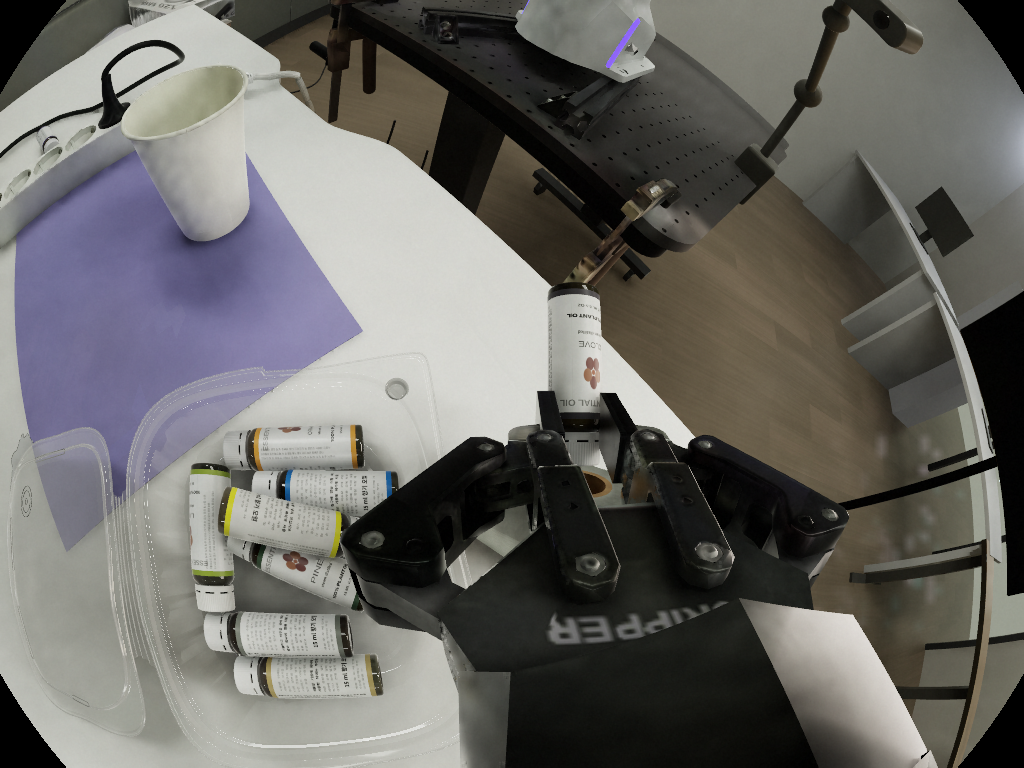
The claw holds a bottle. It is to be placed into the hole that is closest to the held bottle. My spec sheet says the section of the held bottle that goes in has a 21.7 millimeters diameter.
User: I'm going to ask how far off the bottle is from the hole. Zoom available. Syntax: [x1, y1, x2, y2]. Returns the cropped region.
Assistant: [440, 220, 740, 520]
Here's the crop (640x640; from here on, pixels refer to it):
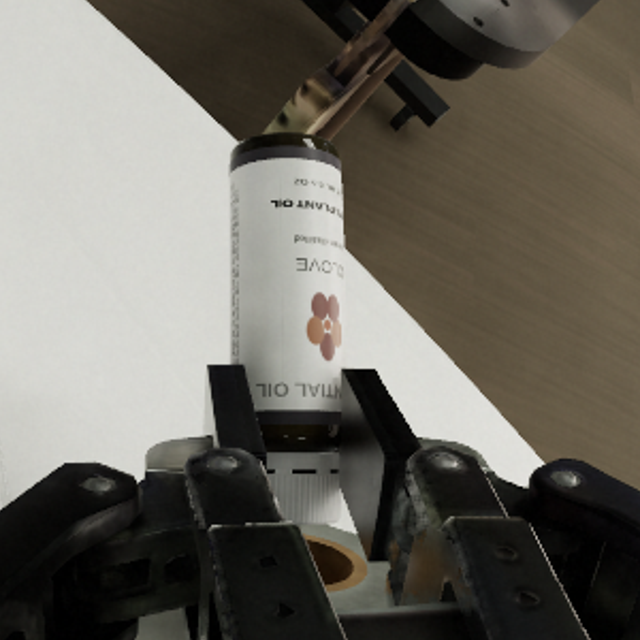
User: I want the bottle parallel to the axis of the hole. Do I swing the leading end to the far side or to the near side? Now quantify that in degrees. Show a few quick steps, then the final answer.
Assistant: If it were straight, the bottle would be seen about 69° from end-on
It's seen about 87° from end-on
Its tail end leans 87 - 69 = 18° to the far side, so its leading end points to the near side
=> Far side, 18°
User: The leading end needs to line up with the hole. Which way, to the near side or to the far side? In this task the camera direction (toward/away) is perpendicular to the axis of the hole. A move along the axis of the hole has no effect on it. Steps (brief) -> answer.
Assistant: Leading end at [287, 522], hole at [296, 560]
Gap along the axis ≈ 10.1 mm
Pushed straight in, it lands at [280, 567]
Its miss has a component of 9.5 px to the near side
Scale that way ≈ 1.96 px/mm
Offset = 9.5 / 1.96 = 4.8 mm
=> Far side
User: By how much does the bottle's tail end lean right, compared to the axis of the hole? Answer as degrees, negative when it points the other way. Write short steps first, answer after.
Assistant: Leading end at [287, 522]
50 mm back along its center line: [286, 277]
If it were straight, that would be at [320, 273]
The difference has a component of 35.0 px left
At about 5.06 px/mm, that's 35.0 / 5.06 = 6.9 mm
Its tail end leans asin(6.9 / 50) = 8° that way, so its leading end points right
=> -8
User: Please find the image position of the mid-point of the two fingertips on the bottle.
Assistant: [288, 411]
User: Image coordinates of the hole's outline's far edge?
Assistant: [299, 538]
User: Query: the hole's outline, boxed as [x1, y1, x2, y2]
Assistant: [238, 536, 353, 586]
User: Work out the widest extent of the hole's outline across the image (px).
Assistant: 116 px
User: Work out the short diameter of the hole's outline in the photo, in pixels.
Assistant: 47 px
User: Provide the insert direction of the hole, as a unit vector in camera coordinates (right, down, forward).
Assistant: [-0.09, 0.98, 0.19]
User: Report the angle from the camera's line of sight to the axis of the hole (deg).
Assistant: 66°
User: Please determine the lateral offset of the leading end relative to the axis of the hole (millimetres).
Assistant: 5.7 mm
